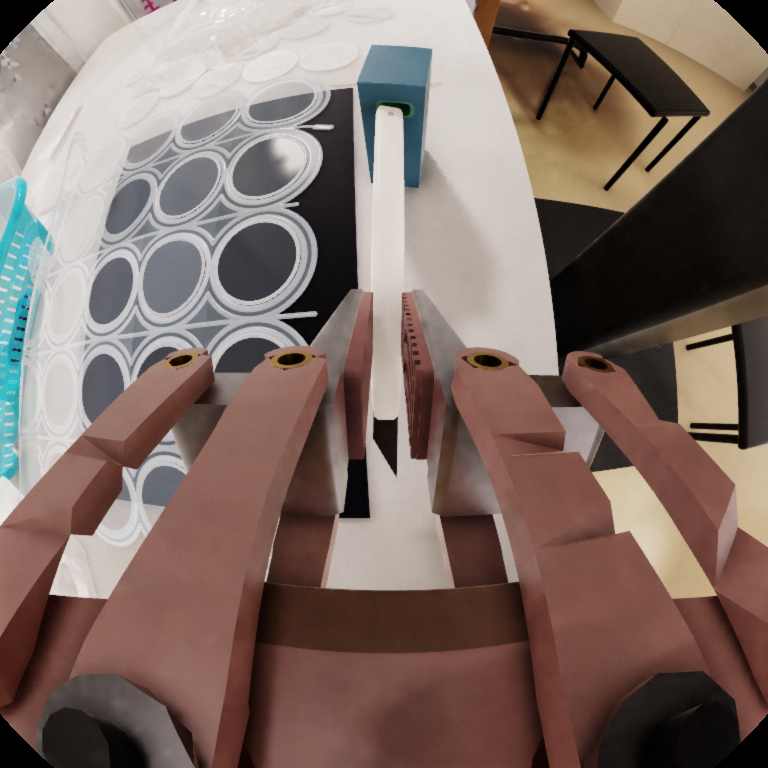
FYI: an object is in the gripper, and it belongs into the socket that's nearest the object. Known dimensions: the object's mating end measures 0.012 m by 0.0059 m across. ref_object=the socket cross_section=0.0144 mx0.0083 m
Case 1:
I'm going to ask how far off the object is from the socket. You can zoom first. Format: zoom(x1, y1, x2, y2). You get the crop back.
zoom(330, 70, 440, 180)
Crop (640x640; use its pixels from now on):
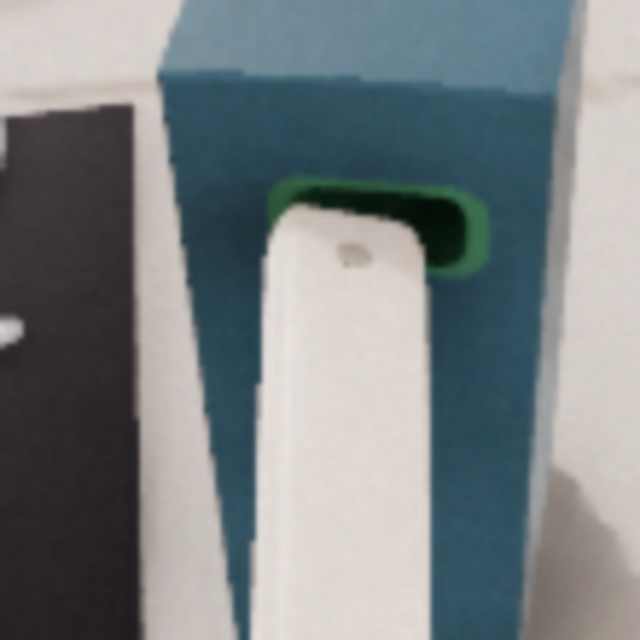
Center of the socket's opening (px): (378, 226)
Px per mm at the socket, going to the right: 12.5
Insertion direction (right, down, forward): [0.16, -0.99, 0.06]
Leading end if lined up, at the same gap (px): (372, 252)
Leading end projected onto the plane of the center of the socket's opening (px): (352, 201)
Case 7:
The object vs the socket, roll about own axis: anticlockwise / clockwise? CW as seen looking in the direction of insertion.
Clockwise
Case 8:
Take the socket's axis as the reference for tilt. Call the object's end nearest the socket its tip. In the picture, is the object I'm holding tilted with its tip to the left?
Yes
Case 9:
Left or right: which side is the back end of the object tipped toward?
Right
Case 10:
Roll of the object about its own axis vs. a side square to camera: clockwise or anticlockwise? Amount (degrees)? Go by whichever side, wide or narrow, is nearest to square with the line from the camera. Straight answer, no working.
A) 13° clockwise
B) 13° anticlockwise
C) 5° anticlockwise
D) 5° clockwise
A
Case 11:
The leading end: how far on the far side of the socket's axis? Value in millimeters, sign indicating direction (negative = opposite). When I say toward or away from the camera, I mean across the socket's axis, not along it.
-2.3
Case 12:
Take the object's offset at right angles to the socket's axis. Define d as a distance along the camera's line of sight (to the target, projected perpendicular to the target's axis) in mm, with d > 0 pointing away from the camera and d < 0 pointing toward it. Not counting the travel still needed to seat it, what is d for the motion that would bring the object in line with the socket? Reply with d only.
2.3
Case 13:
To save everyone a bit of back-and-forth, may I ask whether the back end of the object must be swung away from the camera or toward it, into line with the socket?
Away
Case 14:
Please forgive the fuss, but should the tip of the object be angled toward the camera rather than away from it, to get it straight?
Yes
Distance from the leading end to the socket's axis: 3.4 mm
